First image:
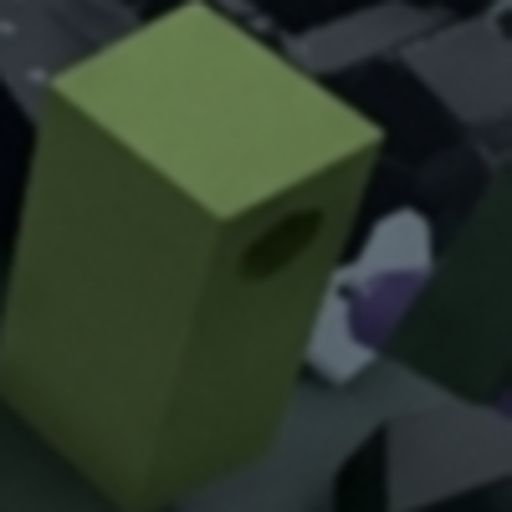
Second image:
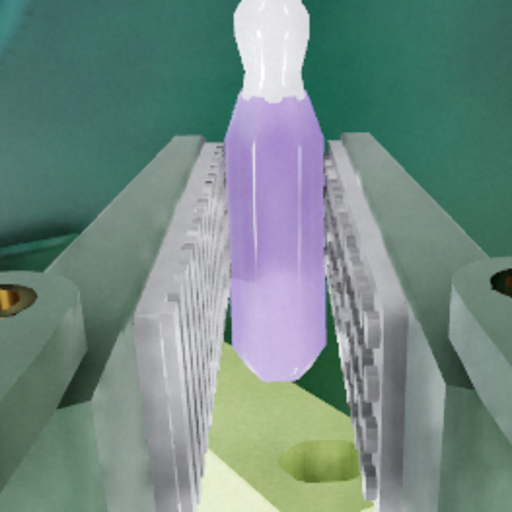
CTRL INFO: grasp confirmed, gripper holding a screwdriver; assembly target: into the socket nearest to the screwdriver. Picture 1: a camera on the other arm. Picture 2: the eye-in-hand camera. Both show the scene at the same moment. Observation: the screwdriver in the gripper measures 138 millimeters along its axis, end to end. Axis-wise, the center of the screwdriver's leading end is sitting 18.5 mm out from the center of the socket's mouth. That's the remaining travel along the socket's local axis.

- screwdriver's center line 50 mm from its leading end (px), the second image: (273, 77)

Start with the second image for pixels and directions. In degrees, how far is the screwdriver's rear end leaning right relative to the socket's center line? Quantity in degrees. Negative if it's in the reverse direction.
+1
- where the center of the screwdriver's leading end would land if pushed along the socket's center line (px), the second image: (282, 460)
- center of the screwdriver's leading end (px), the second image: (280, 367)
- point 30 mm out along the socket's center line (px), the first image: (384, 329)
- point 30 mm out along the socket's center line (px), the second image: (322, 305)
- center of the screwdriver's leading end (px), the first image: (370, 294)

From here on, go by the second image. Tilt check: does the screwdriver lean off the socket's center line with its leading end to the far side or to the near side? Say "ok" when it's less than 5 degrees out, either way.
far side

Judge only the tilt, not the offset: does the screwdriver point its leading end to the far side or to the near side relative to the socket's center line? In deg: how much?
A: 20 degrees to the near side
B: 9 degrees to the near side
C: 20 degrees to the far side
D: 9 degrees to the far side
D
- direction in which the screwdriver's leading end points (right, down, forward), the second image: [-0.02, 0.90, 0.44]
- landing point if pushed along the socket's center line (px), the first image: (306, 245)
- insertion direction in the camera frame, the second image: [0.00, 0.96, 0.29]
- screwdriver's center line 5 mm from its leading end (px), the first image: (391, 304)
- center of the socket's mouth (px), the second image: (324, 460)
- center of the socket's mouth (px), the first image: (278, 247)
